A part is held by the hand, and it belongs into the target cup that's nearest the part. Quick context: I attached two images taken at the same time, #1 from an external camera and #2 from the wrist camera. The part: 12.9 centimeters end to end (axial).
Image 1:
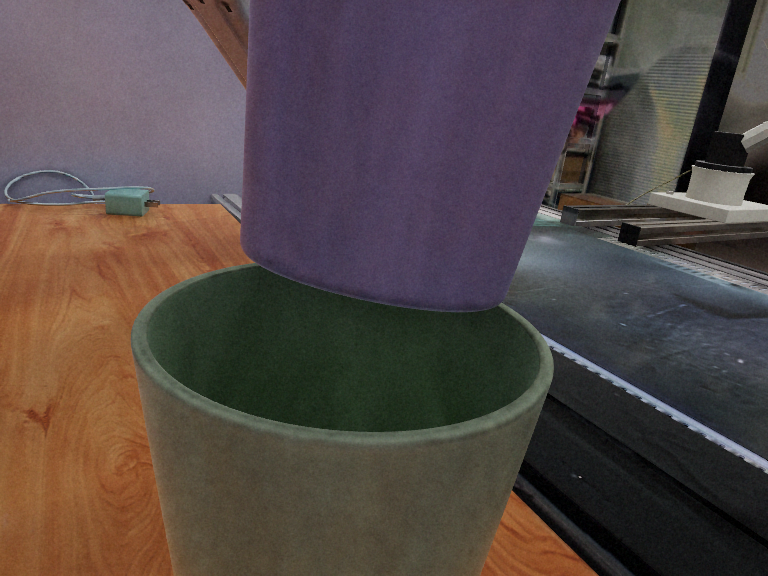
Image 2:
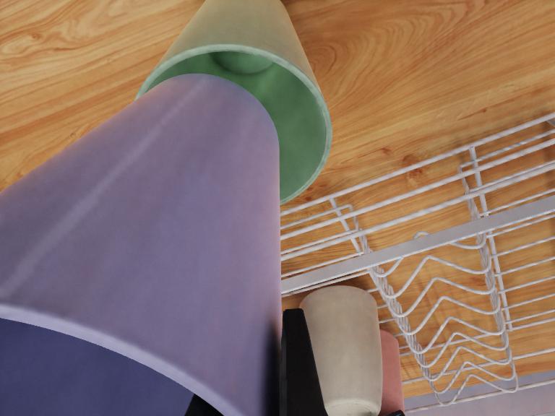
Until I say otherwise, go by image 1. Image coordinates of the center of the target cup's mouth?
(349, 320)
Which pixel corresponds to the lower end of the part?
(372, 273)
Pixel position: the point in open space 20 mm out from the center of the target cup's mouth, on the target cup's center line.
(357, 231)
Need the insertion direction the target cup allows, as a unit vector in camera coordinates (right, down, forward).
[-0.10, 0.94, 0.34]
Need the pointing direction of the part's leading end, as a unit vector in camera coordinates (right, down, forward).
[-0.21, 0.96, 0.21]
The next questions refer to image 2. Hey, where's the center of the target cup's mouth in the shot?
(232, 141)
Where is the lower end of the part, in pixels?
(207, 143)
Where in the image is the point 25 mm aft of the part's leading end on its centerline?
(192, 173)
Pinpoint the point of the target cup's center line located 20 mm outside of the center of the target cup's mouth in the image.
(229, 169)
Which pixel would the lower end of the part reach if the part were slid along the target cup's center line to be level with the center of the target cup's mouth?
(209, 132)
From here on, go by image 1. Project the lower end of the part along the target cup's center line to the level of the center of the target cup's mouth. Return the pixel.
(369, 305)
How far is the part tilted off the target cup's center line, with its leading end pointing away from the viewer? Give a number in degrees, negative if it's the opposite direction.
-7
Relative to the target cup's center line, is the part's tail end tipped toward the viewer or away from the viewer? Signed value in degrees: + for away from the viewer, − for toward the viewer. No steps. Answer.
7
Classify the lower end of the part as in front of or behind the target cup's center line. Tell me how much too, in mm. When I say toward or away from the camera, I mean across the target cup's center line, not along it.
10.0 mm behind
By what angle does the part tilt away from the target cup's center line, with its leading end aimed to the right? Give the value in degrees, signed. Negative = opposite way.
-6
